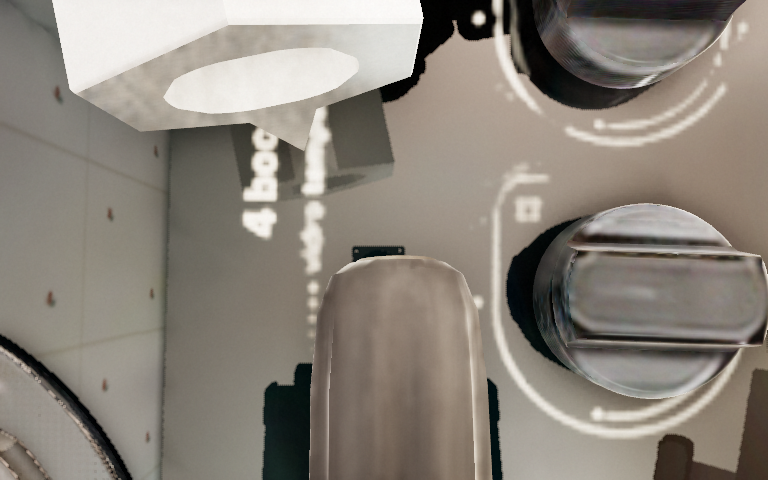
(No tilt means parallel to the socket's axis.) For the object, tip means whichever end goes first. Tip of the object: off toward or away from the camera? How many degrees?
Away, 7°
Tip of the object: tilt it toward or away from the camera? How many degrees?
Toward, 7°
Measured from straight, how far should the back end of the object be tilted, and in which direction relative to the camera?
7°, away from the camera
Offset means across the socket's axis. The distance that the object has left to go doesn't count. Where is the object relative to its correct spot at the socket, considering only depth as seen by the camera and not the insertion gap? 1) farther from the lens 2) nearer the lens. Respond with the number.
1
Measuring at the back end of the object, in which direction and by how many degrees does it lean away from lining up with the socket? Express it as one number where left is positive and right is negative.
+11°
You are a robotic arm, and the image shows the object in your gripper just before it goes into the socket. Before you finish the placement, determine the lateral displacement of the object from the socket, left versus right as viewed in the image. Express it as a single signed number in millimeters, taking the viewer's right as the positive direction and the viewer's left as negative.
+14 mm
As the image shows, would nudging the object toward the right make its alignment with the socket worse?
Yes
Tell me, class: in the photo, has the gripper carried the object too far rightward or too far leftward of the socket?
It has carried it too far rightward.
